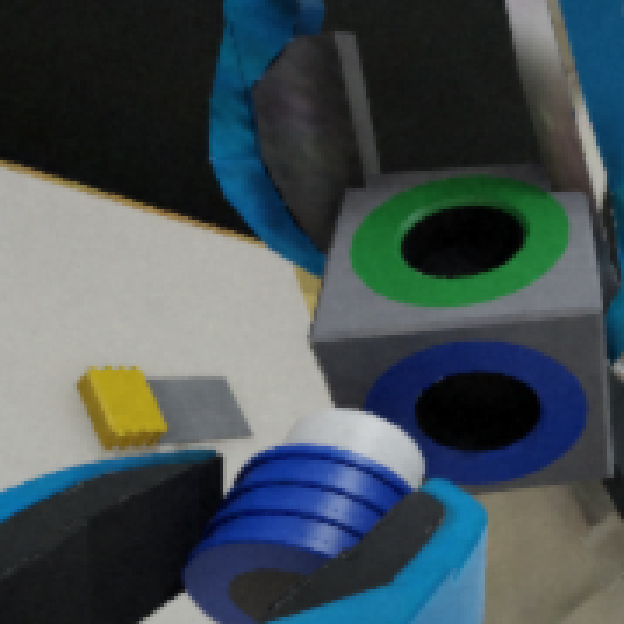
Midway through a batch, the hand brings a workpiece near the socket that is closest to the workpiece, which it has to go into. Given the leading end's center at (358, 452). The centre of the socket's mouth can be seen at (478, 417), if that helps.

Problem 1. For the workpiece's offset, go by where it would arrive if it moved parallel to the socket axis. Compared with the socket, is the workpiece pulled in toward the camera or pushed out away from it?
Pulled in

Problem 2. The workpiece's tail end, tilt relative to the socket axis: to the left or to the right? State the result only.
Left

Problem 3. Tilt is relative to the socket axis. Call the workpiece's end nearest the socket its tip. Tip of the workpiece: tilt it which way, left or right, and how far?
13° to the left

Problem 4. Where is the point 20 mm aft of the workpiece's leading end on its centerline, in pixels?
(325, 523)

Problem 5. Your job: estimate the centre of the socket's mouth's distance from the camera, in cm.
23.1 cm

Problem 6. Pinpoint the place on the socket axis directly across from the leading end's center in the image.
(477, 469)

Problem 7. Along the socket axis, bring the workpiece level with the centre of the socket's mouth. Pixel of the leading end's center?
(366, 399)

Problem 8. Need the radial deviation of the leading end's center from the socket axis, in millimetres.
29
